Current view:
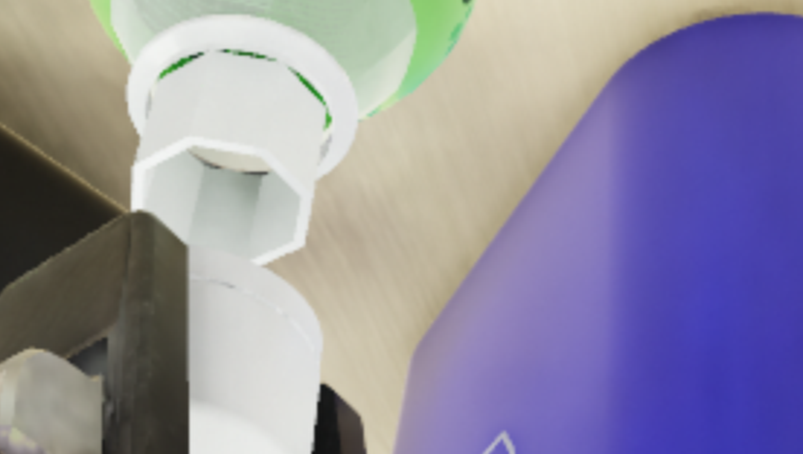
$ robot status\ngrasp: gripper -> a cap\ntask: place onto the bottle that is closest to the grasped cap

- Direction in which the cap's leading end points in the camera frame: [0.10, -0.72, 0.69]
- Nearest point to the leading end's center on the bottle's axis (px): (186, 358)
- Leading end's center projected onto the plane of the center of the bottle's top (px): (225, 178)
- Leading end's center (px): (192, 331)

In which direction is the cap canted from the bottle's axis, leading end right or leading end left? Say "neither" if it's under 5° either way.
neither

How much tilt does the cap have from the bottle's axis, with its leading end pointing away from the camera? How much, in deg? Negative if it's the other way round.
1

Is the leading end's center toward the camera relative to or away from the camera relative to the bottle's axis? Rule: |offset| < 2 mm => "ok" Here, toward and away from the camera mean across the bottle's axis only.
Toward
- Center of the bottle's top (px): (220, 206)
